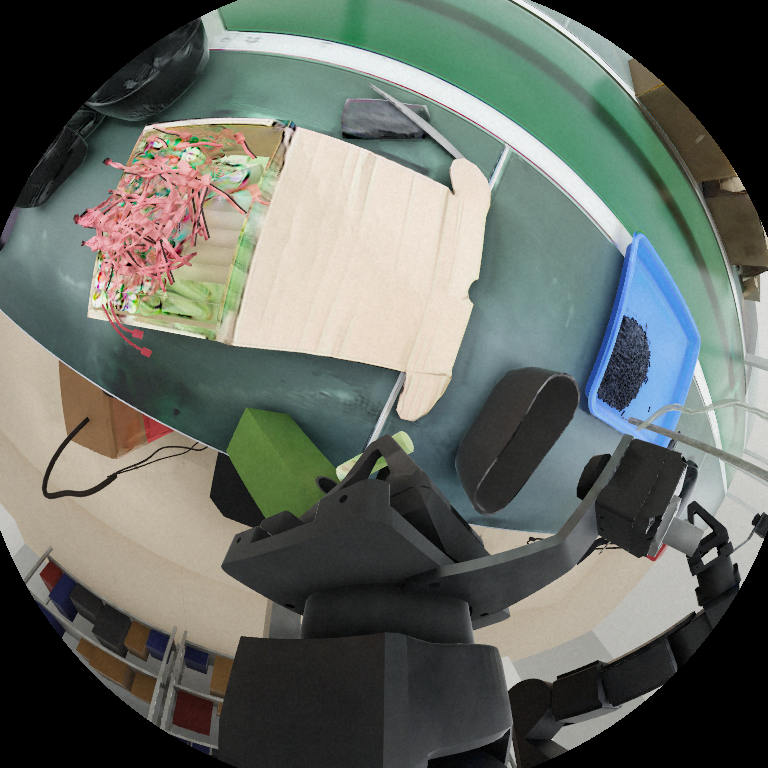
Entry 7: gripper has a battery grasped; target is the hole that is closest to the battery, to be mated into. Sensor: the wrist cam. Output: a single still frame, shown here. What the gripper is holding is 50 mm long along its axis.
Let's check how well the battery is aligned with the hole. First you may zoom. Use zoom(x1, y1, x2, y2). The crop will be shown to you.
zoom(280, 420, 380, 520)
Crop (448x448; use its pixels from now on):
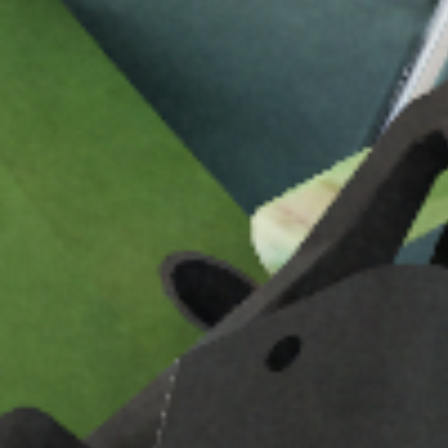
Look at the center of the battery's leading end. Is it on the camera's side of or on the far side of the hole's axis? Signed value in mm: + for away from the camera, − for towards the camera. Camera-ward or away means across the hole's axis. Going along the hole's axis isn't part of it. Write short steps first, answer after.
Leading end at (278, 252), hole at (223, 300)
Gap along the axis ≈ 9.6 mm
Pushed straight in, it lands at (245, 299)
Its miss has a component of 12.7 px away from the camera
Scale that way ≈ 3.4 px/mm
Offset = 12.7 / 3.4 = 3.7 mm
=> 3.7
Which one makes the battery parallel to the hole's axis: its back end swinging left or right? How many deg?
24° left
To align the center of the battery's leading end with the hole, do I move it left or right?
left
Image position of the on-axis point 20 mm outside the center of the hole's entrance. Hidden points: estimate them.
(293, 197)
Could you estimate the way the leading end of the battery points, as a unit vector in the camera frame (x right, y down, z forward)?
[-0.82, 0.53, 0.22]
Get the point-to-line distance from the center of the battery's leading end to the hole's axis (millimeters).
4.6
